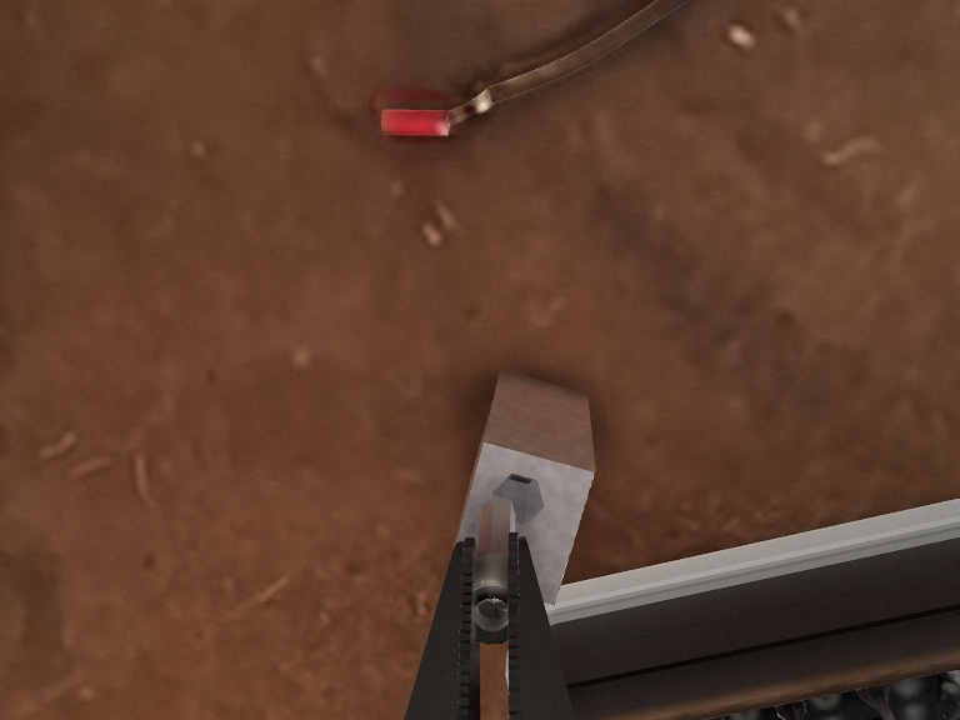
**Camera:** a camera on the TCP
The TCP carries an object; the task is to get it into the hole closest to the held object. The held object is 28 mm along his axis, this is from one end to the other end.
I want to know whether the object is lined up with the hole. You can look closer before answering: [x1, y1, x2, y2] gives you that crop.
[420, 410, 640, 630]
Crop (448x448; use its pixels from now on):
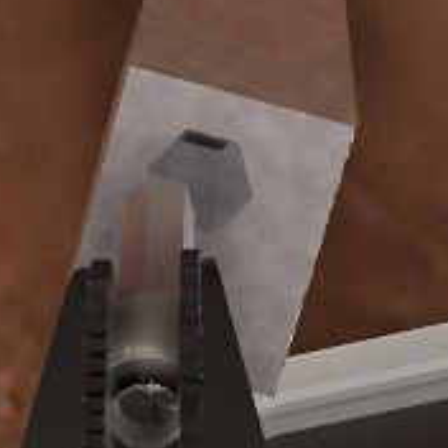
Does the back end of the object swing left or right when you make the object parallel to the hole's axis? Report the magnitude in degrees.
left, 2°
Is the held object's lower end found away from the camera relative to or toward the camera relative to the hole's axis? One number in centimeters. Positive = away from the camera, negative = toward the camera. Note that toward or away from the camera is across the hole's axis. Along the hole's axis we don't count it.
-0.1
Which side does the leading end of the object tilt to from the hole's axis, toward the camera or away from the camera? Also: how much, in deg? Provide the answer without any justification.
toward, 1°
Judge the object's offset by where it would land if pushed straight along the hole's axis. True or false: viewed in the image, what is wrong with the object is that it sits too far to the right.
False
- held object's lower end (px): [160, 206]
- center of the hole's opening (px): [200, 182]
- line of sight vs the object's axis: 23°
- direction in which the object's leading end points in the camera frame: [0.04, -0.24, 0.97]
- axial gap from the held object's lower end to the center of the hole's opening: 0.7 cm
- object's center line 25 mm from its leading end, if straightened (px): [132, 380]
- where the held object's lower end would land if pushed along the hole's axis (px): [166, 170]
